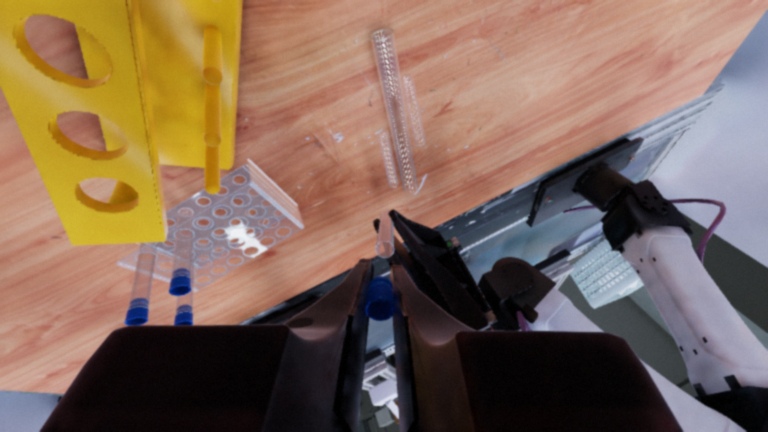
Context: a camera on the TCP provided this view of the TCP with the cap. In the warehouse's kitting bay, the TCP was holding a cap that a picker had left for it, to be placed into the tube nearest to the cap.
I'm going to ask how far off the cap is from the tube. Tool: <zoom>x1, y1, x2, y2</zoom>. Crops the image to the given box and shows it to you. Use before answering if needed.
<zoom>340, 190, 470, 320</zoom>
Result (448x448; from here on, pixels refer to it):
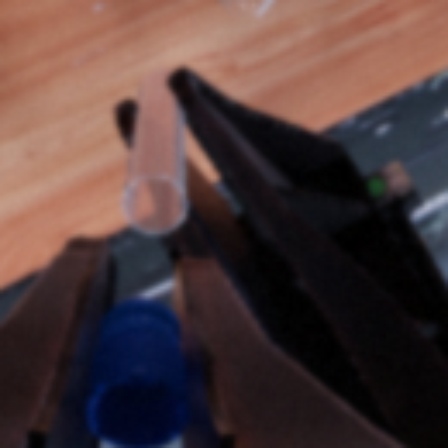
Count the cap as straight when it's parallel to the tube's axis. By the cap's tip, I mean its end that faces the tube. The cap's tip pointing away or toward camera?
toward
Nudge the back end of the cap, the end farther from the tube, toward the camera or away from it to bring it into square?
Toward the camera
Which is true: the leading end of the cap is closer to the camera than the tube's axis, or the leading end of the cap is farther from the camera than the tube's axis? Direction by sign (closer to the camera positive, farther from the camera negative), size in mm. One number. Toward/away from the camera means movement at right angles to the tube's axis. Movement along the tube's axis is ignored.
3
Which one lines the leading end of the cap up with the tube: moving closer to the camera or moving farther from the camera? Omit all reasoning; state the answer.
Farther
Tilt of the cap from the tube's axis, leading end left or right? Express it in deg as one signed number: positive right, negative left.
-1.3
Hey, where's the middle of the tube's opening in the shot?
(154, 204)
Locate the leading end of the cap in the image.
(140, 322)
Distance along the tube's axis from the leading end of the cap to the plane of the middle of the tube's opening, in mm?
47 mm
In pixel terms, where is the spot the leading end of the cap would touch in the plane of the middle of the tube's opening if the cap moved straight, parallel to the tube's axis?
(150, 188)
